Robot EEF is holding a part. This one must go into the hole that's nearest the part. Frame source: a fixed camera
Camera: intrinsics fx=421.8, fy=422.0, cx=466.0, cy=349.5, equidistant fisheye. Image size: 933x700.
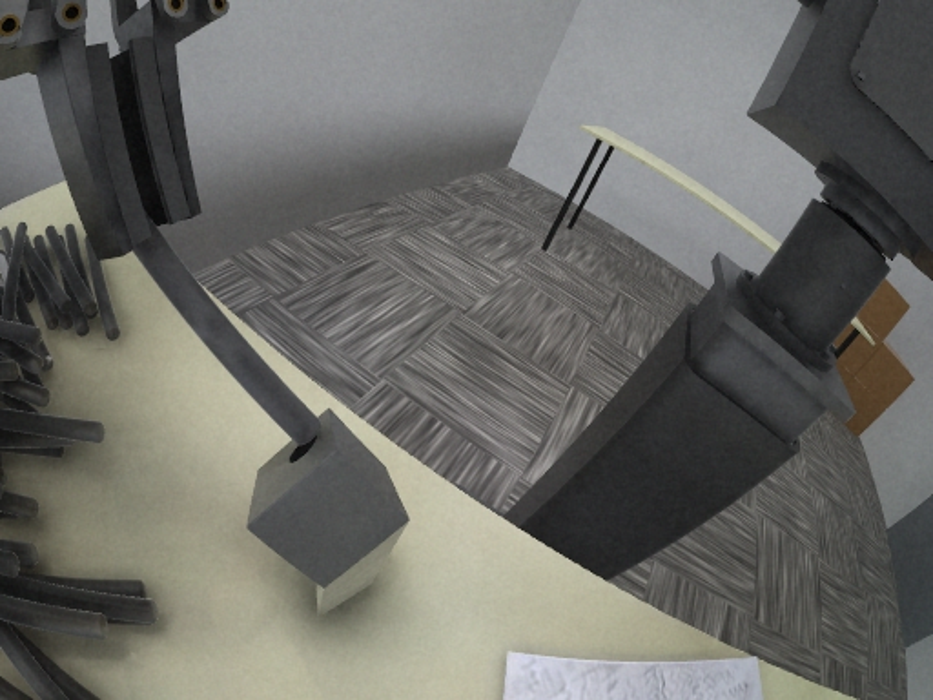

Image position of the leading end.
[312, 435]
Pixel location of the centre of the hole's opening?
[302, 448]
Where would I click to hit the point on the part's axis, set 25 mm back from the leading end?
[259, 380]
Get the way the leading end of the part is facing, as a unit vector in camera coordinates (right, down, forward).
[0.60, 0.74, 0.30]
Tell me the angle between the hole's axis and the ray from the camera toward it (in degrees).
74.2
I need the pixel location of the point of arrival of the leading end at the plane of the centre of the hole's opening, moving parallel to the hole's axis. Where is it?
[315, 438]
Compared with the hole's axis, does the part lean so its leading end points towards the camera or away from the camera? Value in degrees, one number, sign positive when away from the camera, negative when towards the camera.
-3.5
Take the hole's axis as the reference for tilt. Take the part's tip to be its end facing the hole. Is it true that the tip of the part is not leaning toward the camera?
No
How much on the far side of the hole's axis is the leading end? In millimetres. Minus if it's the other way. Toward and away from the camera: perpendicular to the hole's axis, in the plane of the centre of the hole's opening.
-2.6
